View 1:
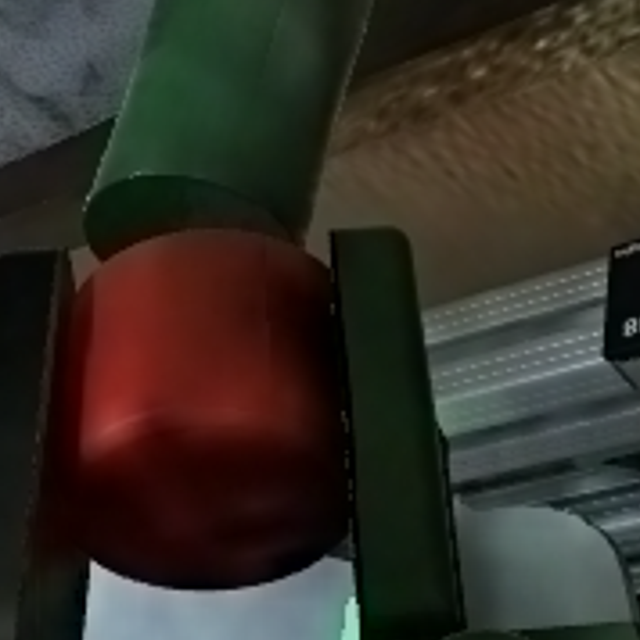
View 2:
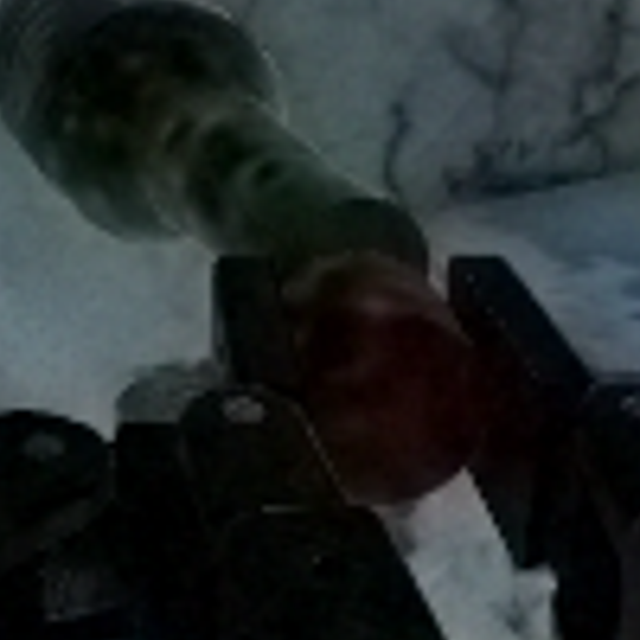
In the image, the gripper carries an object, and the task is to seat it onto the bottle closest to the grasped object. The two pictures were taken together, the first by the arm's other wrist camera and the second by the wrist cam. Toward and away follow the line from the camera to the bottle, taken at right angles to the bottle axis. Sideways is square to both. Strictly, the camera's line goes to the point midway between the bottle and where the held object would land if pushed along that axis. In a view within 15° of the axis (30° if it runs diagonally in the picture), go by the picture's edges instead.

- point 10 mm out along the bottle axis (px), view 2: (390, 300)
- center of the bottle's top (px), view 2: (357, 274)
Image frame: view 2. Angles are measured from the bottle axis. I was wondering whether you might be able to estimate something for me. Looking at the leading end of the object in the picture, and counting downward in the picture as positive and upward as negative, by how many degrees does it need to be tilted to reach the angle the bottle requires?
+12°
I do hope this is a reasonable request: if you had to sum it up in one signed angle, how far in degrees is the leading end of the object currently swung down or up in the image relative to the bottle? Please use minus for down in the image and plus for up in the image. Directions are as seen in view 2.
+12°
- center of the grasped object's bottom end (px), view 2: (353, 343)
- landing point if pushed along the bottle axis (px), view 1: (240, 222)
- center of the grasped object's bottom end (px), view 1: (212, 323)
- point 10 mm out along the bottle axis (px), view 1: (163, 336)
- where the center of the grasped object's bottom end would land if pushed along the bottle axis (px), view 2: (319, 312)
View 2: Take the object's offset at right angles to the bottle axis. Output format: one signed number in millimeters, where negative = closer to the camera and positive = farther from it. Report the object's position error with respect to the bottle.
-1
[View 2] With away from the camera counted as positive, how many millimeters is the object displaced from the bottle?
-1 mm
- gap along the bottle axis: 11 mm
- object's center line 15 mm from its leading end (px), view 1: (212, 474)
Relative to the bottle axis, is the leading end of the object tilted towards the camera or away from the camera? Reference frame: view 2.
away
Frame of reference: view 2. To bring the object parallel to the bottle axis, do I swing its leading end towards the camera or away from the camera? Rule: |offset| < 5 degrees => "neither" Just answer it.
towards
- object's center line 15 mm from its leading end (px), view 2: (376, 401)
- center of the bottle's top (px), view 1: (190, 246)
